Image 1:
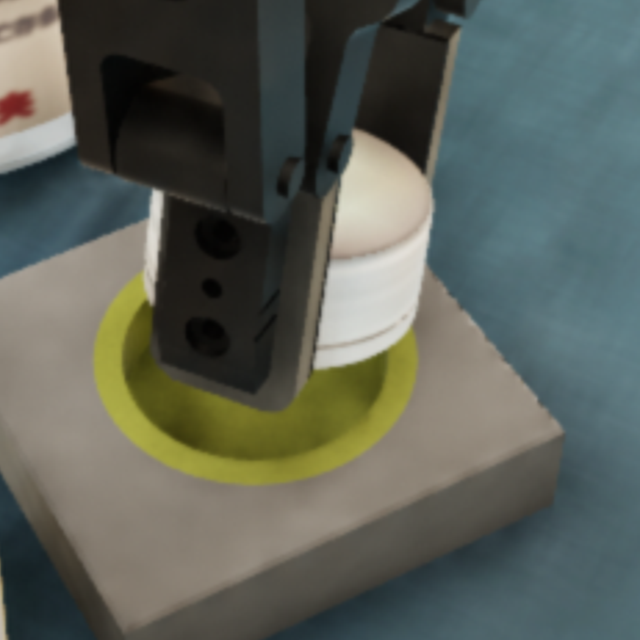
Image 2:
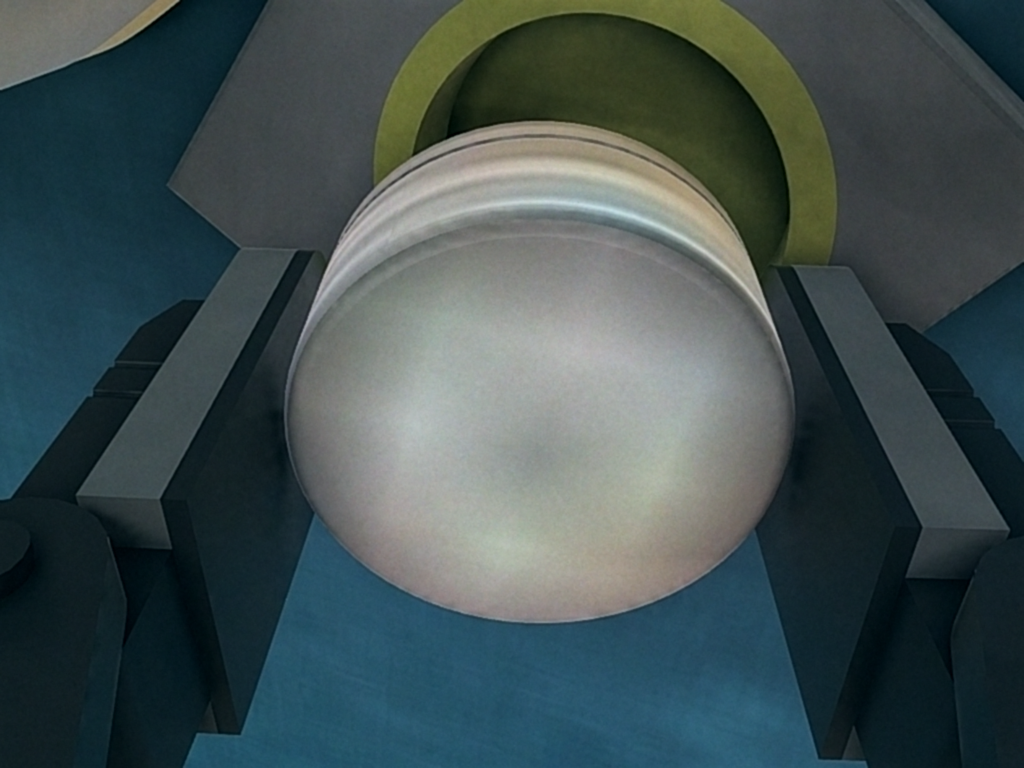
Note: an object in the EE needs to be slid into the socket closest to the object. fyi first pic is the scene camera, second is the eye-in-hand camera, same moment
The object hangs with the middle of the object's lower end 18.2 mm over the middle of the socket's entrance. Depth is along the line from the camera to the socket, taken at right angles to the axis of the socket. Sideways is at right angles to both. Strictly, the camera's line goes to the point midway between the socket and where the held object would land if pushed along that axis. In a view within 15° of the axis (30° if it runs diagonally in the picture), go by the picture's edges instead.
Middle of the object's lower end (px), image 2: (538, 332)
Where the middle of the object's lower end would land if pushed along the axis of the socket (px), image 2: (584, 253)
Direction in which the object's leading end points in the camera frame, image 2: [0.03, -0.55, 0.83]
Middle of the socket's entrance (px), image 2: (589, 216)
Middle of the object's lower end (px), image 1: (279, 287)
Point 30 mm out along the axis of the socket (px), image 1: (251, 223)
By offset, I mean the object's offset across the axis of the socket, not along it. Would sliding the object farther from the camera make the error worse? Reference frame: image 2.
Yes
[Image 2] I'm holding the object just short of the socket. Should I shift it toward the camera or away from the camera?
I should shift it toward the camera.
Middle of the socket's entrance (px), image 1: (254, 353)
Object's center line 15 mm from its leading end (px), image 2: (537, 425)
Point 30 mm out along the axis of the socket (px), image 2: (504, 353)
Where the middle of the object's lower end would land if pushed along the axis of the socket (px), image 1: (279, 363)
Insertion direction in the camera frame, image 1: [0.08, 0.65, 0.76]
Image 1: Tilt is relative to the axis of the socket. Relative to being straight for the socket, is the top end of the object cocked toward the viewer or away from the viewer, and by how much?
Away from the viewer, 14°
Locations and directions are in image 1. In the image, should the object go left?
Yes
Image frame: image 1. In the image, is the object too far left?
No
